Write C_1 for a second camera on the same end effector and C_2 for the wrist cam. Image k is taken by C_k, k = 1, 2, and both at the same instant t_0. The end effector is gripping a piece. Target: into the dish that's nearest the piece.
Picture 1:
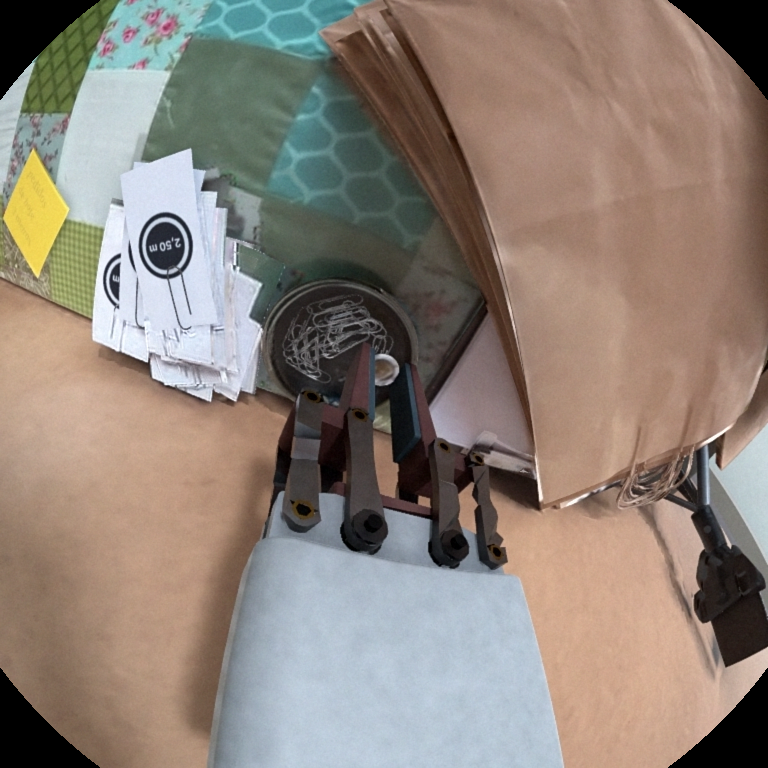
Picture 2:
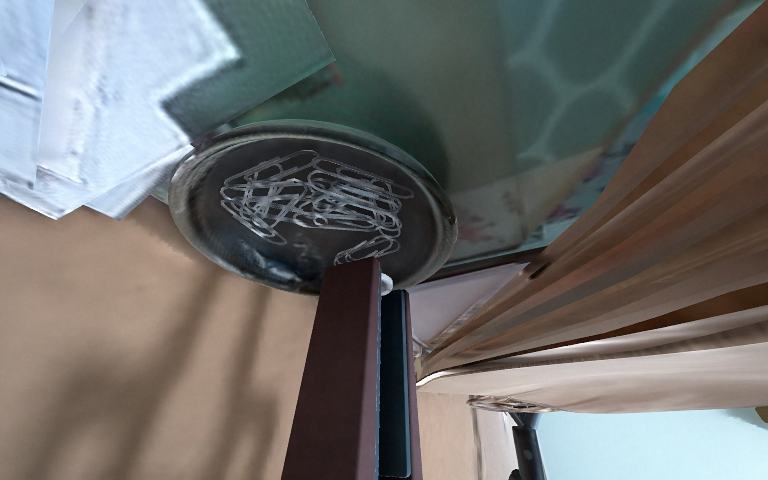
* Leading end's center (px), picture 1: (381, 369)
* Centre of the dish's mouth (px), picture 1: (338, 355)
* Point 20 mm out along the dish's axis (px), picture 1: (335, 375)
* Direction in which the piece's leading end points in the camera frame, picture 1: [-0.02, -0.56, 0.83]
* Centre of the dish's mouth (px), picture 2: (323, 247)
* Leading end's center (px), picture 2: (368, 282)
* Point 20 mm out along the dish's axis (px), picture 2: (314, 302)
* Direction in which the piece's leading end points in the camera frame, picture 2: [0.01, -0.81, 0.58]
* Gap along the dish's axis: 3.2 mm
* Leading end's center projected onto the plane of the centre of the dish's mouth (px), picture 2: (368, 275)
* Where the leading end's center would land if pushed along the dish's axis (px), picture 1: (381, 366)

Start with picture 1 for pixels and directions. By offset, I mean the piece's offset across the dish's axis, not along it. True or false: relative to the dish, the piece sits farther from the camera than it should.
True

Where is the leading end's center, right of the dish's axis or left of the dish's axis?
Right

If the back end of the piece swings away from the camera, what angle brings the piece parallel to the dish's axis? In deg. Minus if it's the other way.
1
